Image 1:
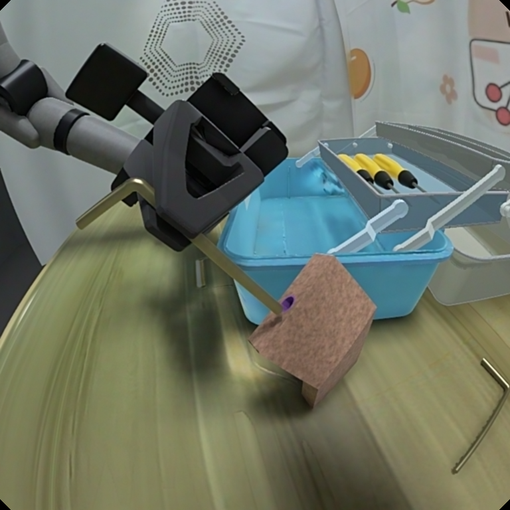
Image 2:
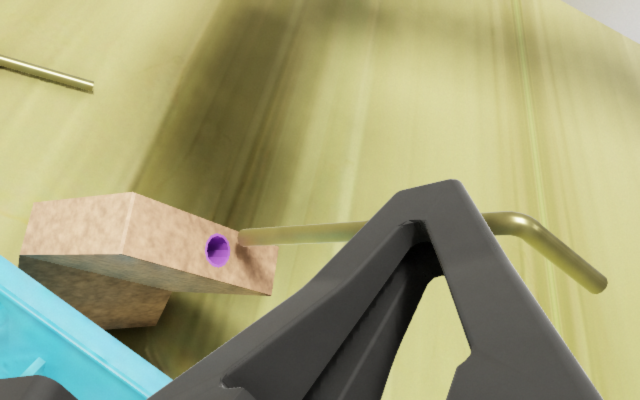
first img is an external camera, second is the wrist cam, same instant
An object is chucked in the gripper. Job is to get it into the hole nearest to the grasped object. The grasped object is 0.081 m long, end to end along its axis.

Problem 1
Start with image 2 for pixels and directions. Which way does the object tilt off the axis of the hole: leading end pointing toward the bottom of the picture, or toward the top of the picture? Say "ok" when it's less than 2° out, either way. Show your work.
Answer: Leading end at (243, 237)
50 mm back along its center line: (419, 228)
If it were straight, that would be at (419, 232)
The difference has a component of 3.8 px toward the top of the picture
At about 4.85 px/mm, that's 3.8 / 4.85 = 0.8 mm
Its tail end leans asin(0.8 / 50) = 1° that way, so its leading end points toward the bottom of the picture
=> ok
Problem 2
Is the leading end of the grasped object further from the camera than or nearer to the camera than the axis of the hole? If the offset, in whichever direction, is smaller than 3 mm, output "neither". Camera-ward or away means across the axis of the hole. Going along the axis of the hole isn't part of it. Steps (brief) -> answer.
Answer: Image 2: leading end at (243, 237), hole at (217, 250)
Image 1: leading end at (279, 310), hole at (287, 303)
Let g be the gap along the axis, d the offset away from image 2's camera, and s the offset downward in image 2
s ≈ -3.0 mm
In image 2 it looks 6.5 mm out along the axis: 0.69 g + 0.72 d + 0.01 s = 6.5
In image 1 it looks 0.6 mm out along the axis: 0.85 g - 0.19 d + 0.49 s = 0.6
Solving: g = 3.7 mm, d = 5.5 mm
=> Further
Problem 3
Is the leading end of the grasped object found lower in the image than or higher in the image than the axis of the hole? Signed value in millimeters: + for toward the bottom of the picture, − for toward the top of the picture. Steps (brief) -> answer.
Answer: Leading end at (243, 237), hole at (217, 250)
Gap along the axis ≈ 3.6 mm
Pushed straight in, it lands at (233, 238)
Its miss has a component of 11.9 px toward the top of the picture
Scale that way ≈ 3.93 px/mm
Offset = 11.9 / 3.93 = 3.0 mm
=> -3.0
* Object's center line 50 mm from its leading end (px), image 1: (180, 224)
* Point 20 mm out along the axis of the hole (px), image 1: (253, 274)
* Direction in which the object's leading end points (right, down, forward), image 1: [0.69, 0.64, 0.33]
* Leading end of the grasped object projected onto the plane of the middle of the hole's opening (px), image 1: (285, 315)
